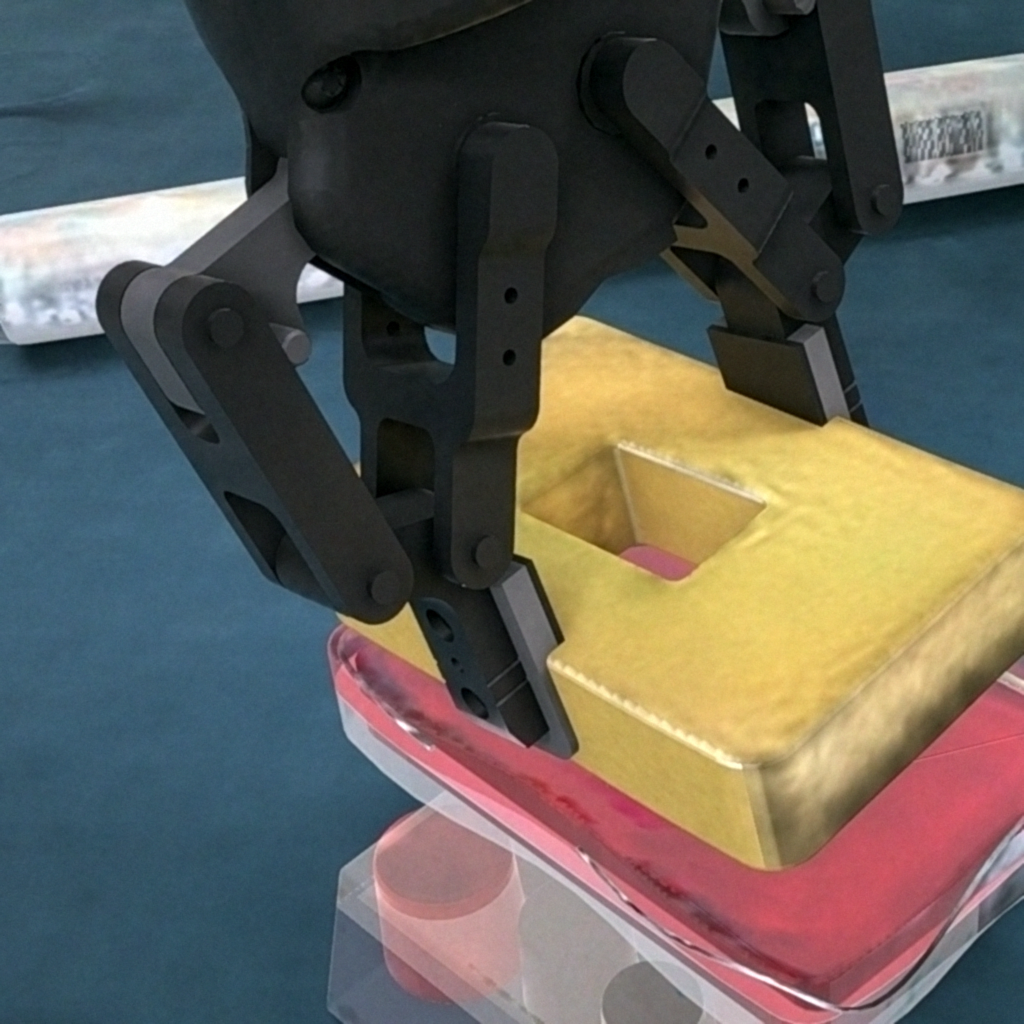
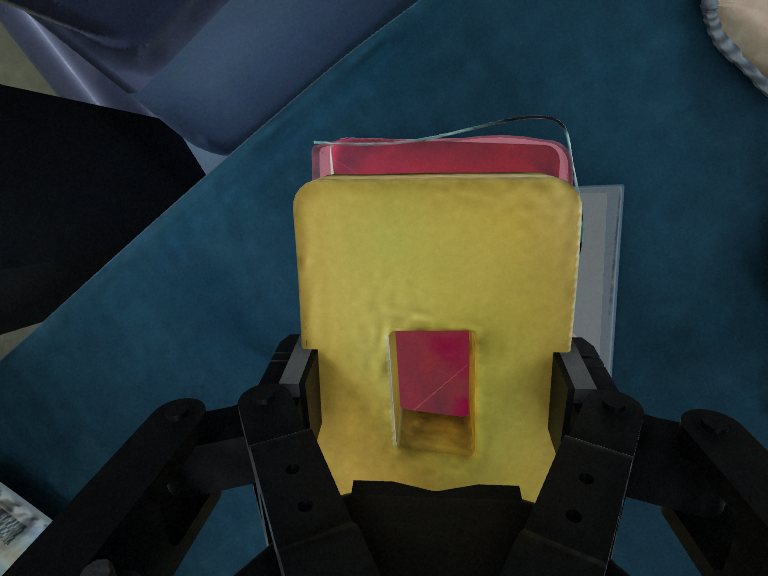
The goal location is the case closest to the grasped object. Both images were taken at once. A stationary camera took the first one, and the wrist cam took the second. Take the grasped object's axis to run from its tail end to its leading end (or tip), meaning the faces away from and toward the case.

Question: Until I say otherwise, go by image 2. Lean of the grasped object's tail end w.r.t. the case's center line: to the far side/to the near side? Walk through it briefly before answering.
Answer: If it were straight, the grasped object would be seen about 19° from end-on
It's seen about 23° from end-on
Its tail end leans 23 - 19 = 4° to the far side, so its leading end points to the near side
Final answer: Far side
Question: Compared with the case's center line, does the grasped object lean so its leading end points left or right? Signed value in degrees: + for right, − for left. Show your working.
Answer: Leading end at [432, 356]
20 mm back along its center line: [432, 384]
If it were straight, that would be at [425, 378]
The difference has a component of 8.4 px right
At about 3.6 px/mm, that's 8.4 / 3.6 = 2.3 mm
Its tail end leans asin(2.3 / 20) = 7° that way, so its leading end points left
Final answer: -7
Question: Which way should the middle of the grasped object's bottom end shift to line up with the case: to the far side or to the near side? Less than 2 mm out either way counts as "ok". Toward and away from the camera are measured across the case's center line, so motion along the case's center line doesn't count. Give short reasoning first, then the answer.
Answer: Image 2: leading end at [432, 356], case at [435, 330]
Image 1: leading end at [673, 614], case at [698, 672]
Let g be the gap along the axis, d the offset away from image 2's camera, and s the offset to the right in image 2
s ≈ 1.3 mm
In image 2 it looks 7.9 mm out along the axis: 0.28 g + 0.96 d - 0.01 s = 7.9
In image 1 it looks 10.4 mm out along the axis: 0.73 g + 0.59 d - 0.33 s = 10.4
Solving: g = 10.7 mm, d = 5.1 mm
Final answer: Near side
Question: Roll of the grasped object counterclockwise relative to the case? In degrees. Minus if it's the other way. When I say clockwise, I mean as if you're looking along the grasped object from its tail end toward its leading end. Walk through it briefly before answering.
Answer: Across its leading end, its midline runs from [320, 354] to [548, 357]
Matched to the case, that would run from [320, 355] to [548, 357]
So it's rolled about 0°
Final answer: 0
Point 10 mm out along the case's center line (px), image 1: [695, 630]
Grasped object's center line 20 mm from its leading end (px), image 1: [651, 527]
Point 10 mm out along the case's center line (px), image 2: [432, 339]
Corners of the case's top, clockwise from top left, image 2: [308, 138], [577, 130], [556, 514], [321, 492]
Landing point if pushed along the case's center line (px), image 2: [435, 346]
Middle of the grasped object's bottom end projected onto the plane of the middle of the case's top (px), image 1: [676, 658]
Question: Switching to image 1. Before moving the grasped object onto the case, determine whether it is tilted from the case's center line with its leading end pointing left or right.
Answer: Right
